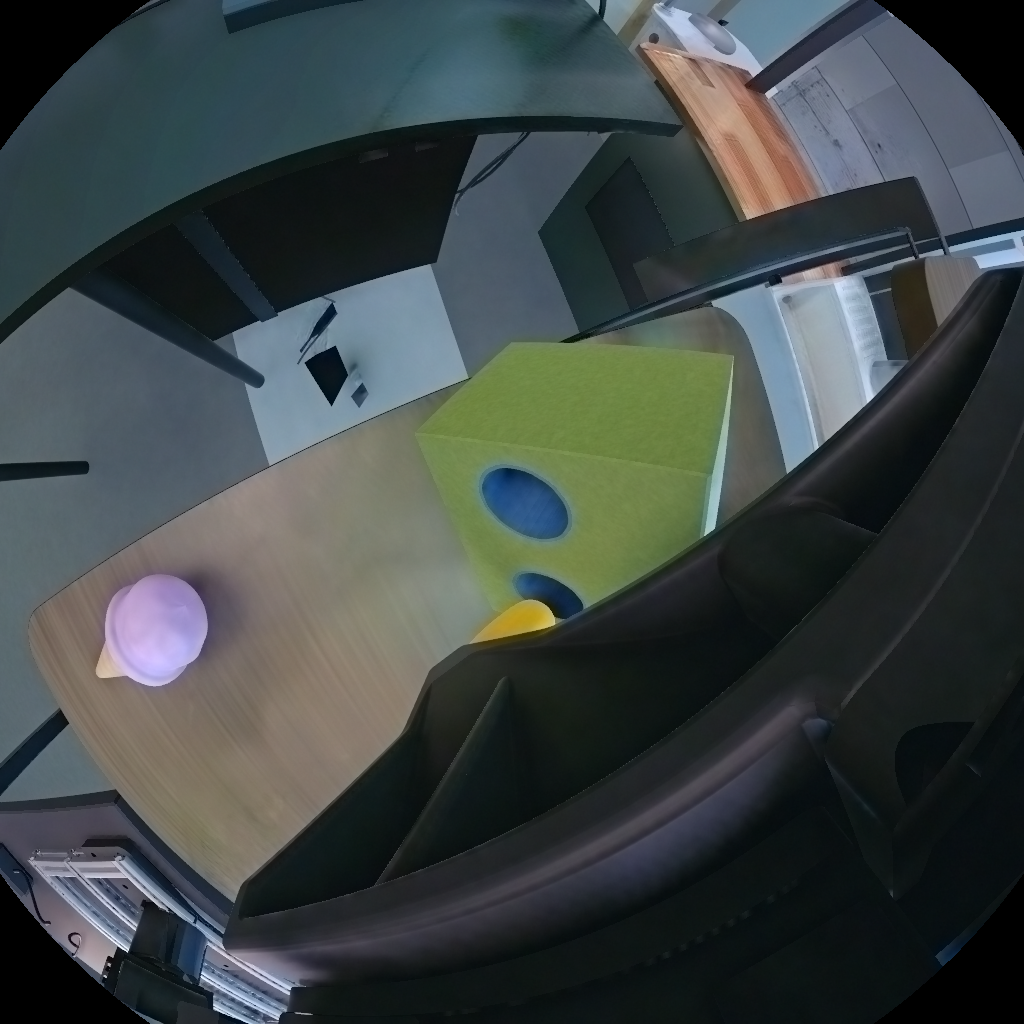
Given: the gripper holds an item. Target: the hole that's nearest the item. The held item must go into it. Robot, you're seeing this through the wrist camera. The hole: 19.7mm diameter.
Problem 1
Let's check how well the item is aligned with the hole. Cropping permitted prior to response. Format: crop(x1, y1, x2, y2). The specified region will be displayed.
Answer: crop(510, 540, 640, 670)
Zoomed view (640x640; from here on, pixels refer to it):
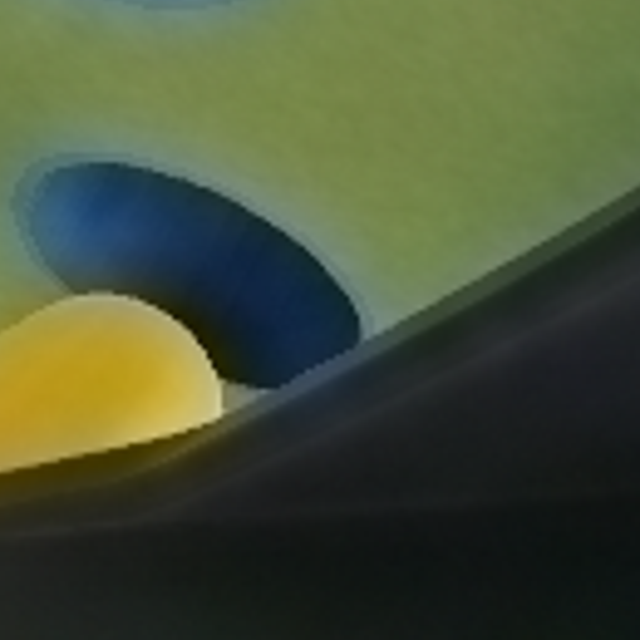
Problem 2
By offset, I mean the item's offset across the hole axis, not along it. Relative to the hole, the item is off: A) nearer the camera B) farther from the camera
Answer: B
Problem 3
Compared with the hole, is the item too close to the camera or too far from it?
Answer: Too far
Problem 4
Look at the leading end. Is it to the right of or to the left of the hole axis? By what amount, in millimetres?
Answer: Left, 0.2 mm
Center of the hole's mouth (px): x=191, y=282
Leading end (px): x=163, y=329
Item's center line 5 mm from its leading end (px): x=113, y=397
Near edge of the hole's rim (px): x=235, y=201
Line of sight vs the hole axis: 63°
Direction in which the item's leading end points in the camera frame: [0.56, -0.63, 0.54]
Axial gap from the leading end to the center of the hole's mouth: 1.5 mm
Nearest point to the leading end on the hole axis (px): x=179, y=305
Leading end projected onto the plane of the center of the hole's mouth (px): x=175, y=307
